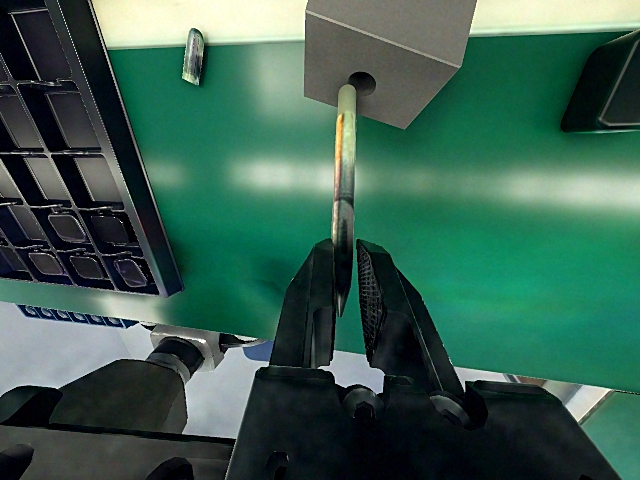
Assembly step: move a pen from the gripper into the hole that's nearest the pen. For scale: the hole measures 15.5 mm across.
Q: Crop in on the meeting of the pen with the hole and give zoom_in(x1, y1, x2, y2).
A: zoom_in(310, 50, 410, 150)
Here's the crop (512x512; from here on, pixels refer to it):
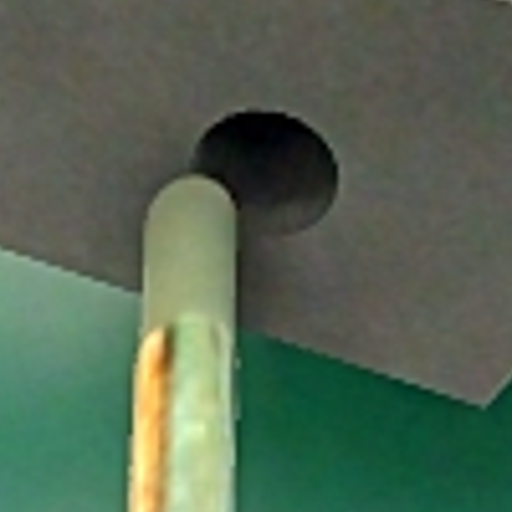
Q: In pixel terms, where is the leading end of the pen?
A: [191, 210]
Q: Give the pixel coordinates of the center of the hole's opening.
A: [263, 178]
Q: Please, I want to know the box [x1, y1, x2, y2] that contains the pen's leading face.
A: [146, 169, 237, 248]
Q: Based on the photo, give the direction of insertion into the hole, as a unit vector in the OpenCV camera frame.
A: [0.26, -0.97, 0.05]
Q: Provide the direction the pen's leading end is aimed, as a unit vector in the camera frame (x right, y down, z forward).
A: [0.05, -0.99, 0.15]
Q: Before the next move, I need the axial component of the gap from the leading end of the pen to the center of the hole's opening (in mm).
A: 2.4
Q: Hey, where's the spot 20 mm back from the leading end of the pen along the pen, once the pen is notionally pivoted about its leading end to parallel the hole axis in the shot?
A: [145, 384]
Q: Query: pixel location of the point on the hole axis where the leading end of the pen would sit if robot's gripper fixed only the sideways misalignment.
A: [258, 199]
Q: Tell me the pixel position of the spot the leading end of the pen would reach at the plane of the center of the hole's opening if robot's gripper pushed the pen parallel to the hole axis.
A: [197, 190]
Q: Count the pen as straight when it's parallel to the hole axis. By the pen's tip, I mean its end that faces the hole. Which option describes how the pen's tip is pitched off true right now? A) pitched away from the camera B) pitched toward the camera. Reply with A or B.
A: A
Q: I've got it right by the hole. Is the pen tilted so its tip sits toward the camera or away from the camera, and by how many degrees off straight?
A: Tip away from the camera, 6°
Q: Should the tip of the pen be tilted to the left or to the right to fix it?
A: The tip should be tilted to the right.
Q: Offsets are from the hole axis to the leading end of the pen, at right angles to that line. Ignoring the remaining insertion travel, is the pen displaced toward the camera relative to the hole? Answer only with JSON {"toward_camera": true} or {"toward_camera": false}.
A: {"toward_camera": false}
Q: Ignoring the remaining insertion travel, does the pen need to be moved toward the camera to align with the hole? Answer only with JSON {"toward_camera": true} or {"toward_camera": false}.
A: {"toward_camera": true}
